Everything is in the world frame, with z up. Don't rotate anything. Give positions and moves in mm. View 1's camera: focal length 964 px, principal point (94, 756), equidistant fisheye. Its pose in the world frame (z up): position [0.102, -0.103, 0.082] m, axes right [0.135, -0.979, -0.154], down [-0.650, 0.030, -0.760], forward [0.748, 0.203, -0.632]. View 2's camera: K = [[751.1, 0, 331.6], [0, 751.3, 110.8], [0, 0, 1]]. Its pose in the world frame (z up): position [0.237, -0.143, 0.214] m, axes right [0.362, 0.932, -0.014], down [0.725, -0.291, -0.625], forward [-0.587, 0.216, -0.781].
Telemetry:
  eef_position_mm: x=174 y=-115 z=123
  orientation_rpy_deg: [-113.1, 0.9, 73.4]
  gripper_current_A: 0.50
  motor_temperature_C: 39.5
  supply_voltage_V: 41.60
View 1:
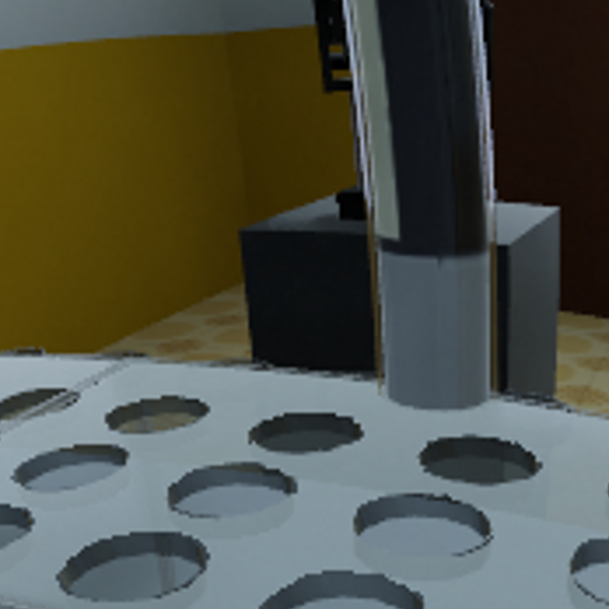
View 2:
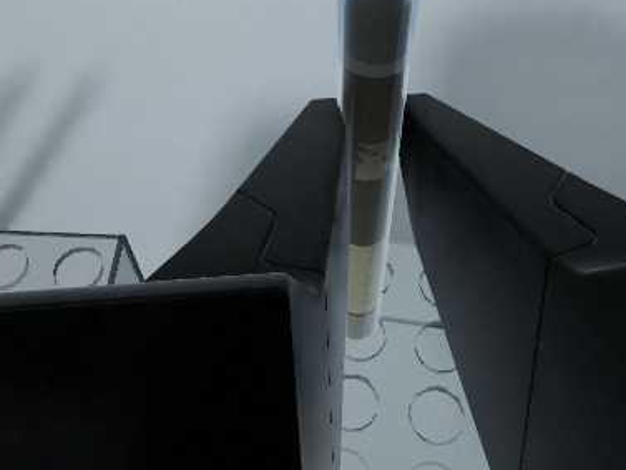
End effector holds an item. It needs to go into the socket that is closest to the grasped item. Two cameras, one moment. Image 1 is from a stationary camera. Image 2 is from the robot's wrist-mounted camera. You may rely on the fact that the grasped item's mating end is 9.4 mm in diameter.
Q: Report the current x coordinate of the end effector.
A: 174 mm

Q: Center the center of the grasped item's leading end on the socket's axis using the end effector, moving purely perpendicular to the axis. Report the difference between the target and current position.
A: x=-1 y=1 z=0

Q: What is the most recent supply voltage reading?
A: 41.60 V
